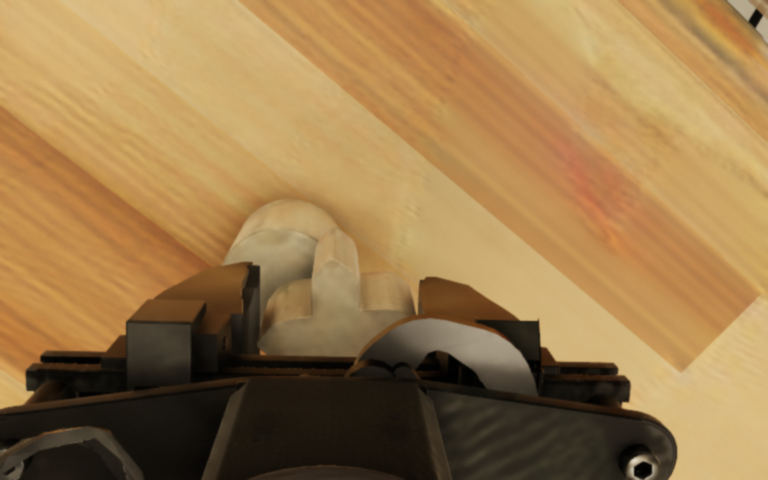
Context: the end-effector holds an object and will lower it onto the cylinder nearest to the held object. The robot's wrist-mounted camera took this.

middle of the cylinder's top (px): (280, 286)
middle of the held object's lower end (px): (339, 295)
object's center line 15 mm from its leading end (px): (338, 319)
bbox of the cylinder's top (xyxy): [218, 227, 341, 343]
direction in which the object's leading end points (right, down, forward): [-0.04, -0.28, 0.96]
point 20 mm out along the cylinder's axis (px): (271, 317)
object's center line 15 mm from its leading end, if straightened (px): (337, 318)
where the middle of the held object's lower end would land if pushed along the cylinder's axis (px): (339, 291)
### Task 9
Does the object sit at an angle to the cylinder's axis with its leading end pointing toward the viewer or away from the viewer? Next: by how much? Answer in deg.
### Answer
0°
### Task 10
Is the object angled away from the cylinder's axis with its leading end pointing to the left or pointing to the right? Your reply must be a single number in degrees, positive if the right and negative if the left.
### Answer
-1
